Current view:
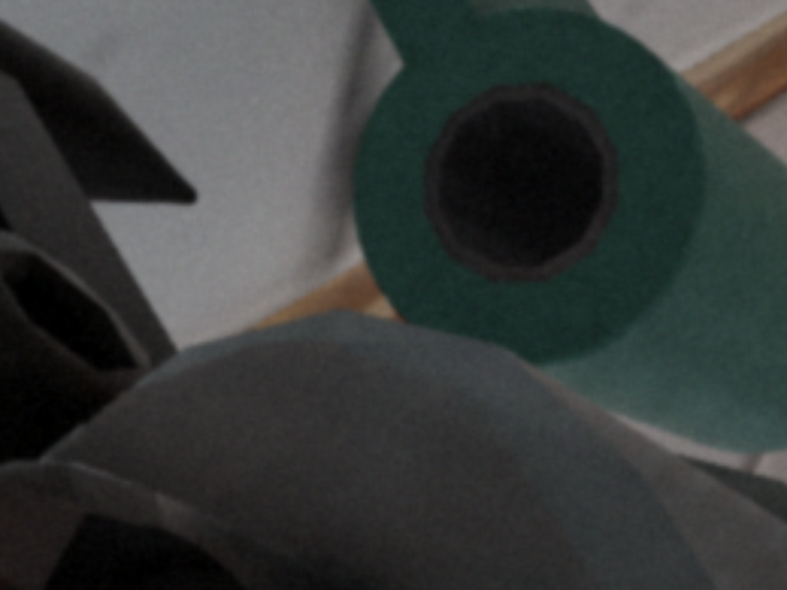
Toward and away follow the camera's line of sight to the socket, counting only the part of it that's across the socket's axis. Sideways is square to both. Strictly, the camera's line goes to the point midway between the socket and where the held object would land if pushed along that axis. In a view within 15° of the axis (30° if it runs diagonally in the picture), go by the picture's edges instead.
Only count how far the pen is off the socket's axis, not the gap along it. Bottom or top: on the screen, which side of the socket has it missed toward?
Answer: bottom
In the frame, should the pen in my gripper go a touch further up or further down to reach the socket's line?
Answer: up
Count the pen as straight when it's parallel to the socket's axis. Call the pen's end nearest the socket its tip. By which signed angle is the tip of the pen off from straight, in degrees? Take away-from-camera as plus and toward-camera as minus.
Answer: -8.4°
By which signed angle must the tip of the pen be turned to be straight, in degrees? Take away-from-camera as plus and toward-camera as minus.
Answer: +8.4°
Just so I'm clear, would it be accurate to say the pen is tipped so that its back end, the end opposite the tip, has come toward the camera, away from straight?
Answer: No
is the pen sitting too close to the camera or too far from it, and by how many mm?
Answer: too far from the camera, 6.2 mm
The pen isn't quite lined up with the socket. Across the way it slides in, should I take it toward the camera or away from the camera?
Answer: toward
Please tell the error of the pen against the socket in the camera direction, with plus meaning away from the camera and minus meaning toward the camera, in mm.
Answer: +6.2 mm
